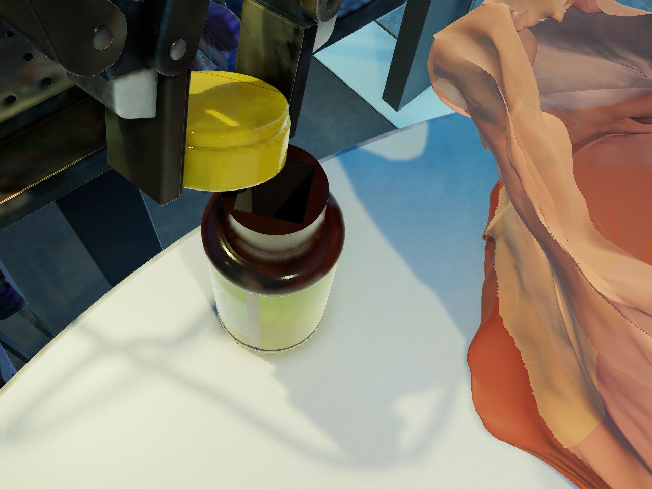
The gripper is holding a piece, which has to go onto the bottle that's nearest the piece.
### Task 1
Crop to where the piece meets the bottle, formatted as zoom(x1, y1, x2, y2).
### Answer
zoom(70, 10, 400, 340)
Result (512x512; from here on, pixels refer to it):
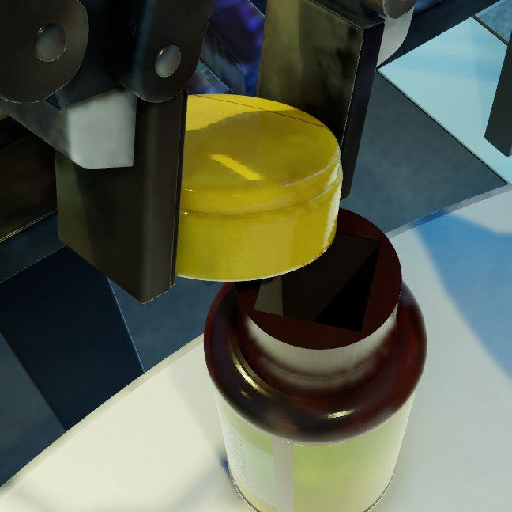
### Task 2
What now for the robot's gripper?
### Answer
Tilt the piece's top 3.6 degrees left and 26.8 degrees to the near side, pivoting on its bottom. Move the piece 17.0 mm right and 3.1 mm to the near side. Then slide it straight on.
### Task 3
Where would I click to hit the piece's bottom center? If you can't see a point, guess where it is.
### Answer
[225, 220]
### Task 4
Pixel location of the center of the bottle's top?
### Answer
[319, 275]
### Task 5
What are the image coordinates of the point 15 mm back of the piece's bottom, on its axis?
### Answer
[224, 143]
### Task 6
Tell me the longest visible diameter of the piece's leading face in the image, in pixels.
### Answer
226 px
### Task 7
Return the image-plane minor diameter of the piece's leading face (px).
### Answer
111 px
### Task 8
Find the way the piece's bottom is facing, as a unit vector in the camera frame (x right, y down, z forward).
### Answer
[-0.10, 0.79, 0.61]
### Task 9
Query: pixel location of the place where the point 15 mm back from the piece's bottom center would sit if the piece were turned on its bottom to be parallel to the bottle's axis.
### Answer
[219, 169]
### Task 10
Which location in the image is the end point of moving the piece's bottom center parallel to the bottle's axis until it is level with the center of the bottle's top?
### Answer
[231, 264]
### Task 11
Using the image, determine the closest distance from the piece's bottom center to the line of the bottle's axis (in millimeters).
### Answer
17.3 mm
